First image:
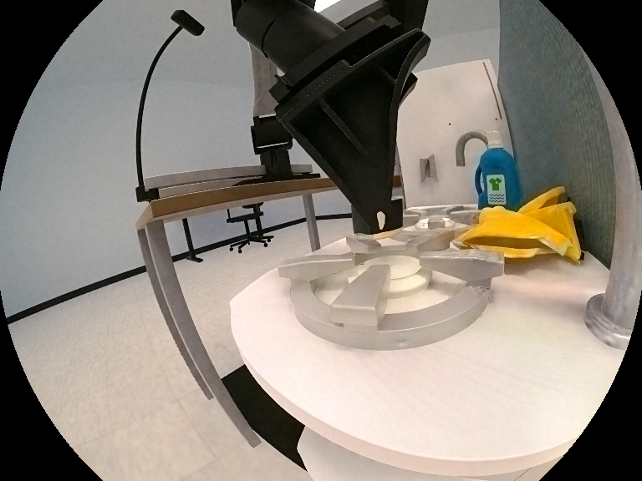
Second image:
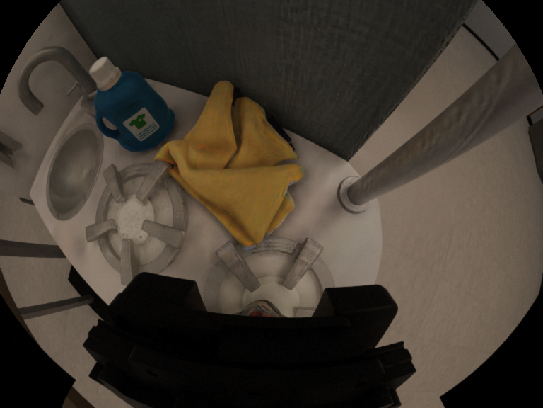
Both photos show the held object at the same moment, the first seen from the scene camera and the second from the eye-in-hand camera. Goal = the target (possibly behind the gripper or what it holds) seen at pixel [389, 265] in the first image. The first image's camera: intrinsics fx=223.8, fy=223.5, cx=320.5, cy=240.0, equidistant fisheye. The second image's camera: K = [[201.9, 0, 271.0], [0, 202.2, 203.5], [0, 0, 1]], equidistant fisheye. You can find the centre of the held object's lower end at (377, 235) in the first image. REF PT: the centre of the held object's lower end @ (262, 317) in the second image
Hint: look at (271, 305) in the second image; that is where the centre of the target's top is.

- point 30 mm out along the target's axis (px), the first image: (384, 219)
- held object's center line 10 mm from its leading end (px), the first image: (375, 220)
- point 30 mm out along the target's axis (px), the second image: (273, 315)
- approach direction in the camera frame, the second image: [-0.05, 0.19, 0.98]
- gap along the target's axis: 19.0 mm
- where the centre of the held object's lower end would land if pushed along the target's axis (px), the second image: (262, 310)
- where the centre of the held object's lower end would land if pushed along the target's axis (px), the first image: (380, 262)
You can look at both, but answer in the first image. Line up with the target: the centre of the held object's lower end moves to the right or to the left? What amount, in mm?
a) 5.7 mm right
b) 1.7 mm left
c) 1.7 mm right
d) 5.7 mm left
a
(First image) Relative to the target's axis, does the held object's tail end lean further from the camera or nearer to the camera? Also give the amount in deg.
1.0° further
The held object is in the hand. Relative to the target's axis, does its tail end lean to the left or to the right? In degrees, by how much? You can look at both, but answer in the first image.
1.4° left
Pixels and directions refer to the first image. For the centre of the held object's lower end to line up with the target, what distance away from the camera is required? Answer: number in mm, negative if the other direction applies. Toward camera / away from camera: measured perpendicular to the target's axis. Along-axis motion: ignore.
-8.3
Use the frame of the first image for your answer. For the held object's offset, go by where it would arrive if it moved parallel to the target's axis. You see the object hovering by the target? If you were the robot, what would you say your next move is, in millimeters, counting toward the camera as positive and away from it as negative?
+8.3 mm
